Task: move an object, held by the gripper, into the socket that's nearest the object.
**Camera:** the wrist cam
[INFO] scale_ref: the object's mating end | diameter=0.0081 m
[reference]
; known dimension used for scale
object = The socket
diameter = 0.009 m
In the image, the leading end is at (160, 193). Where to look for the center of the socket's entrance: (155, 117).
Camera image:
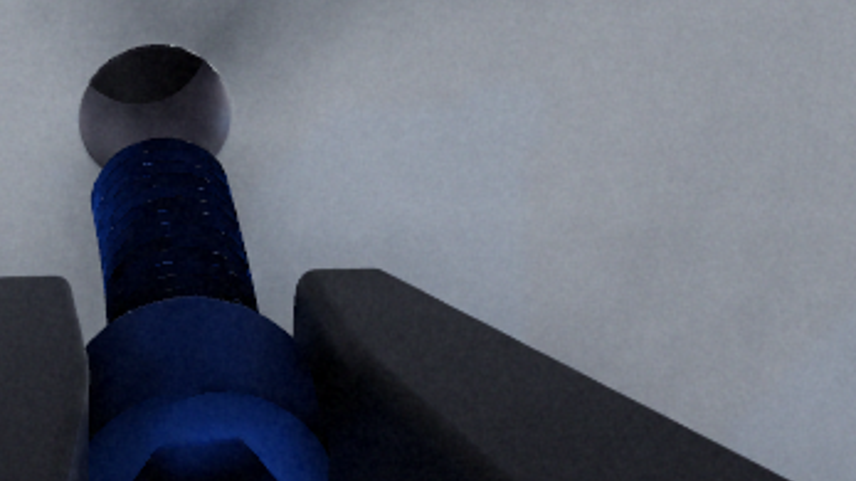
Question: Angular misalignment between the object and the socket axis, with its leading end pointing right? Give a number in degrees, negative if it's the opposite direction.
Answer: +1
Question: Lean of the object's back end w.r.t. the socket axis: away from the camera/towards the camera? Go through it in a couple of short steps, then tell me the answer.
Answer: Leading end at (160, 193)
20 mm back along its center line: (189, 396)
If it were straight, that would be at (191, 354)
The difference has a component of 42.4 px away from the camera
At about 18.06 px/mm, that's 42.4 / 18.06 = 2.3 mm
Its back end leans asin(2.3 / 20) = 7° that way, so its leading end points towards the camera
Answer: Away
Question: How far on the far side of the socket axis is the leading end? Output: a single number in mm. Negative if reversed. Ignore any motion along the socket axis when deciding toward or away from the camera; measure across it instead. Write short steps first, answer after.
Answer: Leading end at (160, 193), socket at (155, 117)
Gap along the axis ≈ 7.8 mm
Pushed straight in, it lands at (150, 142)
Its miss has a component of 23.8 px away from the camera
Scale that way ≈ 15.37 px/mm
Offset = 23.8 / 15.37 = 1.5 mm
Answer: +1.5
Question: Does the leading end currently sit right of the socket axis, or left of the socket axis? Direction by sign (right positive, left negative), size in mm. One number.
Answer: -0.6
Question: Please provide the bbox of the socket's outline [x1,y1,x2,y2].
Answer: [80, 46, 229, 186]
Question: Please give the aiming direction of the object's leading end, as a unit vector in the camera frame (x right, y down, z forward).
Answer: [-0.01, -0.48, 0.88]
